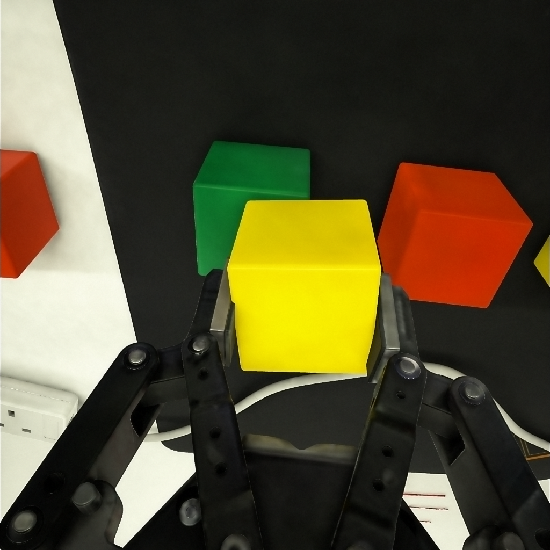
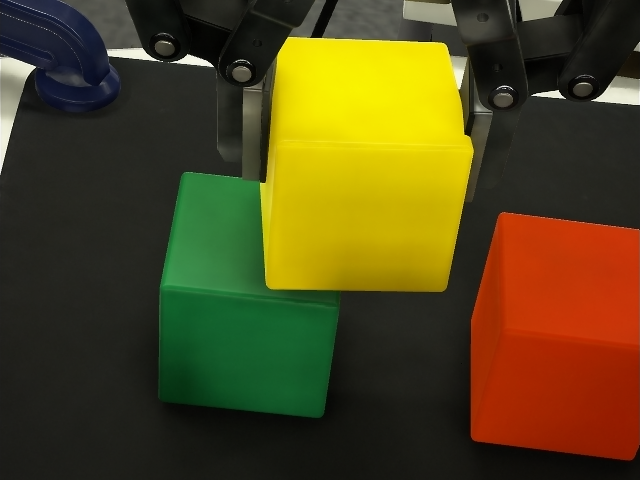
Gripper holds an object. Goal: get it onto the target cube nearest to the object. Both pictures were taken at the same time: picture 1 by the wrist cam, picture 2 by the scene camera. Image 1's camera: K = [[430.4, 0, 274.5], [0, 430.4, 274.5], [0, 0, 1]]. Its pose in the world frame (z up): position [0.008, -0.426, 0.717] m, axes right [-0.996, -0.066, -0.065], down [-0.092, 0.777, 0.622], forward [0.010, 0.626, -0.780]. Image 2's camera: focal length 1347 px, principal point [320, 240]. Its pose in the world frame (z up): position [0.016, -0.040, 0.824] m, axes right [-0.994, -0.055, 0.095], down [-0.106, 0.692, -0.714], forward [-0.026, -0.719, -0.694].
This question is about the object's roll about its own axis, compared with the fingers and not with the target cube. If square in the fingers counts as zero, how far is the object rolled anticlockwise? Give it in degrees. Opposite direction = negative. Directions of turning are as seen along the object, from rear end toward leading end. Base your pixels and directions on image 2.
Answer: +7

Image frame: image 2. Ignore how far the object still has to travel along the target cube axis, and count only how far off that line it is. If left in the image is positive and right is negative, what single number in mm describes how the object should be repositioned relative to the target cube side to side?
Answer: +25.9 mm

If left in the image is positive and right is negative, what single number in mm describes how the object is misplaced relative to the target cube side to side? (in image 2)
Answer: -25.9 mm

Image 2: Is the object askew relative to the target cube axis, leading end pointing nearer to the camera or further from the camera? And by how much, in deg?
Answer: 3° nearer

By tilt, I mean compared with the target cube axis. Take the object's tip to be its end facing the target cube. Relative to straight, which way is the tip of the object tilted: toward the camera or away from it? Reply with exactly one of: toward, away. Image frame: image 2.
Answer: toward

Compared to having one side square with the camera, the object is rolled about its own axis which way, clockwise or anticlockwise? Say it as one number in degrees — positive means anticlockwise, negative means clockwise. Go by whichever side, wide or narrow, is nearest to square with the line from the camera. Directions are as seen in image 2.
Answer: +10

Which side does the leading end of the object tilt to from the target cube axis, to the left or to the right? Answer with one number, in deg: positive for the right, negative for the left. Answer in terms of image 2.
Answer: +1

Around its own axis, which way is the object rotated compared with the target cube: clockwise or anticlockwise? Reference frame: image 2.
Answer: Anticlockwise

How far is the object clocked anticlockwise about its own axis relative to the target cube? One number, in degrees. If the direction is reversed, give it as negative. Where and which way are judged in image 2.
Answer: +7

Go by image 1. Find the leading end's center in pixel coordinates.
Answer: [306, 249]

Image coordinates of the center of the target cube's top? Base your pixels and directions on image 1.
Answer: [249, 239]

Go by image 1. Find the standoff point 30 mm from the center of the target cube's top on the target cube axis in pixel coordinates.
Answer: [240, 281]

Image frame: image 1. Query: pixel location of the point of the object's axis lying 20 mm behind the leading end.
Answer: [305, 276]

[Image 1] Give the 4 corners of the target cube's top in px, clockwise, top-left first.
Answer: [191, 184], [310, 194], [298, 286], [197, 276]

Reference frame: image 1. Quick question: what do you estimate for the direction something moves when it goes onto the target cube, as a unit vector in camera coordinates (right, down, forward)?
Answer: [0.07, -0.62, 0.78]

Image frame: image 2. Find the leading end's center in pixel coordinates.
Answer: [349, 233]

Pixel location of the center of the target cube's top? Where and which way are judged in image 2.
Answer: [257, 235]

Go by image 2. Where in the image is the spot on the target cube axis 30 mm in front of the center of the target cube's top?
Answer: [264, 155]

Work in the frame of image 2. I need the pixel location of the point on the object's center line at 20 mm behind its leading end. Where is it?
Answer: [356, 178]

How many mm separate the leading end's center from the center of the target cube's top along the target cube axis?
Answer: 4.4 mm

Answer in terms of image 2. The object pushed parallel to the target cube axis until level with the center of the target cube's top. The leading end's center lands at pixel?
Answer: [347, 244]

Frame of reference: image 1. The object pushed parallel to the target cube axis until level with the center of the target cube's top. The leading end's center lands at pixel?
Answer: [306, 244]
